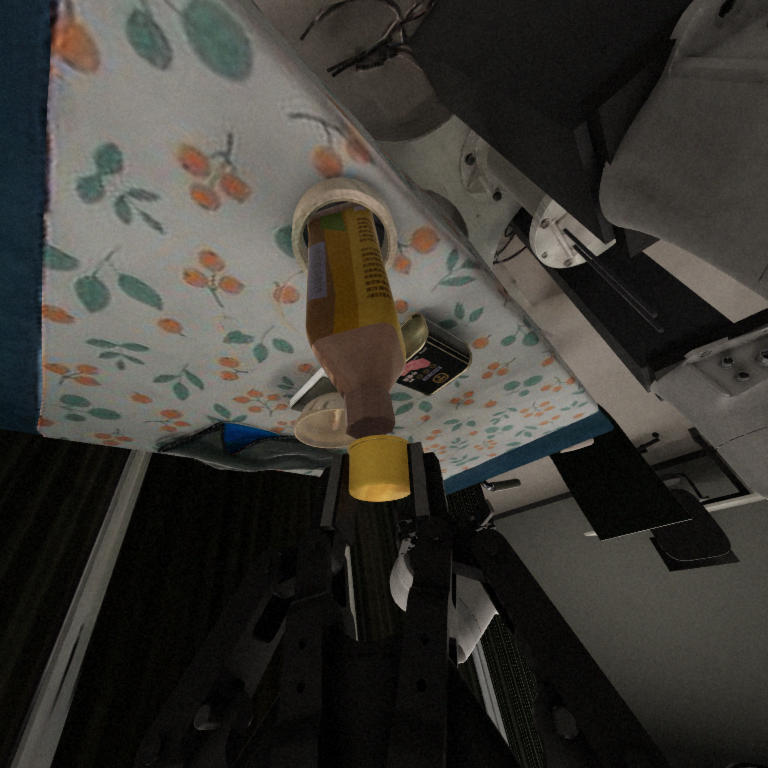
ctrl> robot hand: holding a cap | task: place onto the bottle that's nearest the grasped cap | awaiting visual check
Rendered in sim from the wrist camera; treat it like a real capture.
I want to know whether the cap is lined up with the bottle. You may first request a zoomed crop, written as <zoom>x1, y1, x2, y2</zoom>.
<zoom>290, 380, 420, 510</zoom>
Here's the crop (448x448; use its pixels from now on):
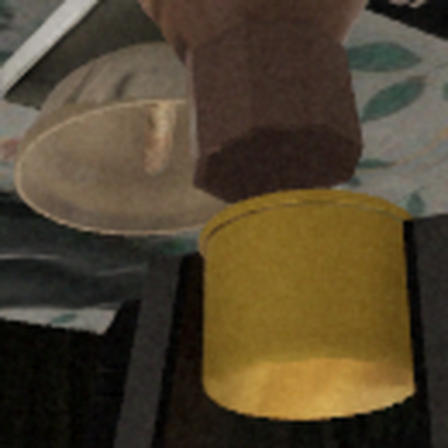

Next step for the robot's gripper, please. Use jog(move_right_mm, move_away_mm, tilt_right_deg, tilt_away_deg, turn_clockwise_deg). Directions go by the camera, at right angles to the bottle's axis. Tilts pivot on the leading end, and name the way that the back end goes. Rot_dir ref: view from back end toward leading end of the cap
jog(-3.1, -3.6, 6, 0, 0)
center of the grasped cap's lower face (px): [309, 238]
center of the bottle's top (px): [278, 167]
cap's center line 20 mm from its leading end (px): [314, 374]
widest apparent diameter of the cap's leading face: 219 px
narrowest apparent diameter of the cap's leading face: 92 px
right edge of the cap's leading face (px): [418, 231]
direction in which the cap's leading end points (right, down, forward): [-0.04, -0.80, 0.60]
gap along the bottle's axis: 10 mm
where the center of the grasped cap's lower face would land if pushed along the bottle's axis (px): [300, 175]
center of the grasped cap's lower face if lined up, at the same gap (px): [287, 231]
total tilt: 5.6 degrees
